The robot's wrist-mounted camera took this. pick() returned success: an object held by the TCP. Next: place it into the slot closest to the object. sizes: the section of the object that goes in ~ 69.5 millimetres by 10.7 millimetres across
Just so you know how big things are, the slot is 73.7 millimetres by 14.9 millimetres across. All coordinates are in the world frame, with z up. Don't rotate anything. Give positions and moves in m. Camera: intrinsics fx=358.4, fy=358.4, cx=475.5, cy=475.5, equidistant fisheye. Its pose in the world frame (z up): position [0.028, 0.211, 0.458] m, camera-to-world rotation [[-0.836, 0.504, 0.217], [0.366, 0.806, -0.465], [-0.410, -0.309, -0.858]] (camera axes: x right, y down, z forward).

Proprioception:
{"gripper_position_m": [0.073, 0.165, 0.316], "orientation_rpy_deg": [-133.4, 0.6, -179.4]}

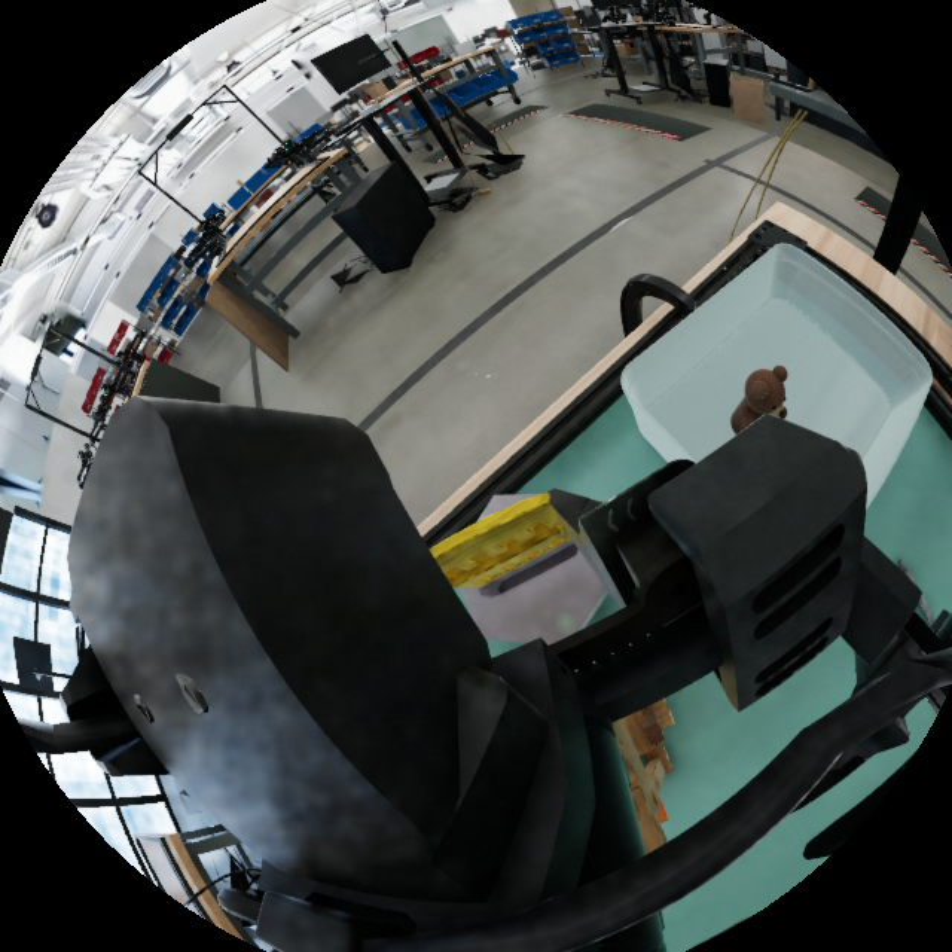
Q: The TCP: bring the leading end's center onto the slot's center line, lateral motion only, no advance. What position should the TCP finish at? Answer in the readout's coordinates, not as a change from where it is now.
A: [0.078, 0.167, 0.316]

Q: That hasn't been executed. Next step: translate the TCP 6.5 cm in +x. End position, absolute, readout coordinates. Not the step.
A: [0.138, 0.165, 0.316]
